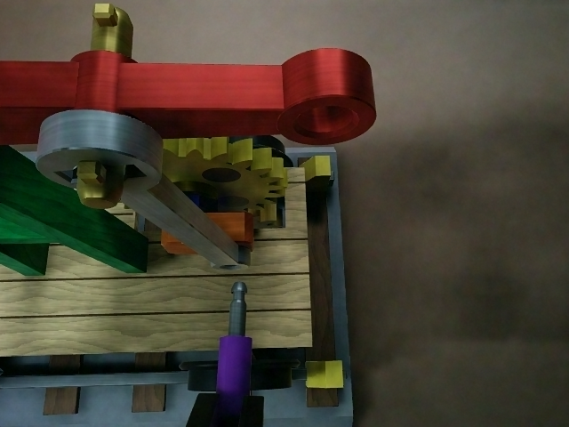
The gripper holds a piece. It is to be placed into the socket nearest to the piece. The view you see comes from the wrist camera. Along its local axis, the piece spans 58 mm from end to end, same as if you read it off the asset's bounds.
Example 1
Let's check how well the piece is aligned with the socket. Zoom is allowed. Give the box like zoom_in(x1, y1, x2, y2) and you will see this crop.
zoom_in(180, 240, 300, 360)
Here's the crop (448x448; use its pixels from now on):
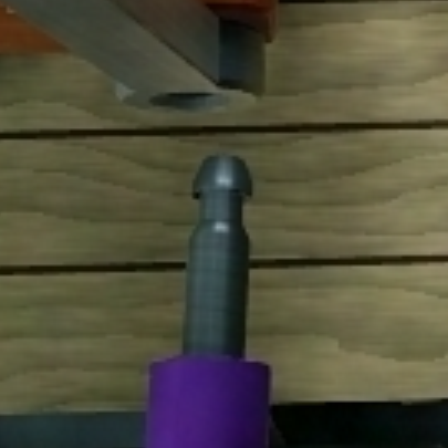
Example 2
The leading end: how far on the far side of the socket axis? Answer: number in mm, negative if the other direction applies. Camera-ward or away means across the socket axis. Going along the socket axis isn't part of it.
-2
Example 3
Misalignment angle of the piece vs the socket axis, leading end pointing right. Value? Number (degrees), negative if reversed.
+3
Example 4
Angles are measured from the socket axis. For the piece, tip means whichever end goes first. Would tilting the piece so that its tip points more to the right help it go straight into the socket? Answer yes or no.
no
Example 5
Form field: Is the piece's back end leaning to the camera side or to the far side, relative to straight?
The back end leans 6° to the camera side.
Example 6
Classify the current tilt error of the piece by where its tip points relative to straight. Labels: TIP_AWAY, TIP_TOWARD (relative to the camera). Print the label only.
TIP_AWAY
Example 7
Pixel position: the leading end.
[224, 160]
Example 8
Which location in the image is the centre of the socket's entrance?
[190, 99]
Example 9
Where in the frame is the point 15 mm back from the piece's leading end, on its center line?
[215, 314]
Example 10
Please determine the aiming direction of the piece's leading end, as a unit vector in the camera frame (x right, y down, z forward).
[0.02, -0.92, 0.40]
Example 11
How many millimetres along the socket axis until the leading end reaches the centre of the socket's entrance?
6 mm
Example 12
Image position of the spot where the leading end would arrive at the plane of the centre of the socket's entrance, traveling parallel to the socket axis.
[224, 96]
